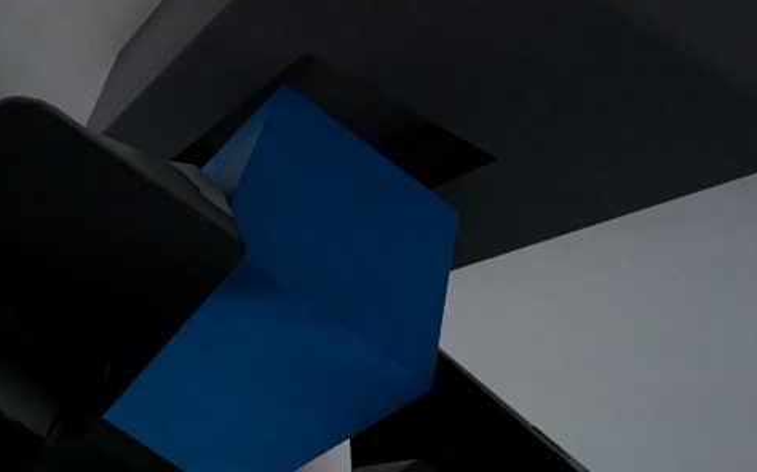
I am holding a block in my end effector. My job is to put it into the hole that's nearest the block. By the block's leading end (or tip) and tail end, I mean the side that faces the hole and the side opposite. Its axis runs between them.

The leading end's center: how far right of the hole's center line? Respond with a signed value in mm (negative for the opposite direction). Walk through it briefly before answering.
Leading end at [251, 255], hole at [293, 173]
Gap along the axis ≈ 19.8 mm
Pushed straight in, it lands at [277, 172]
Its miss has a component of 15.5 px left
Scale that way ≈ 4.72 px/mm
Offset = 15.5 / 4.72 = 3.3 mm
Final answer: -3.3

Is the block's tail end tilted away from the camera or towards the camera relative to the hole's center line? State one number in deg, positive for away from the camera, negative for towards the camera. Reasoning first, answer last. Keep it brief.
If it were straight, the block would be seen about 69° from end-on
It's seen about 47° from end-on
Its tail end leans 69 - 47 = 22° towards the camera, so its leading end points away from the camera
Final answer: -22

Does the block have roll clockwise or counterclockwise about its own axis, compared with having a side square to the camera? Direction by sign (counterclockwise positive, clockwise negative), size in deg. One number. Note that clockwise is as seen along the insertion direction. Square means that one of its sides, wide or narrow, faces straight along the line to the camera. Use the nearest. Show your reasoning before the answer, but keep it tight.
Across its leading end, its midline runs from [172, 199] to [328, 310]
Square to the camera, that would run from [160, 219] to [343, 293]
So it's rolled about 19° clockwise
Final answer: -19

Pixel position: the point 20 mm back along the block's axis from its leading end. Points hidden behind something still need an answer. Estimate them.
[222, 329]

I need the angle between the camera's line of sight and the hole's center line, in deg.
63

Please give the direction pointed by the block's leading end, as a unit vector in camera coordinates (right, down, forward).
[0.29, -0.56, 0.78]

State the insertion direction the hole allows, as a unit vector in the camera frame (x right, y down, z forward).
[0.30, -0.81, 0.50]
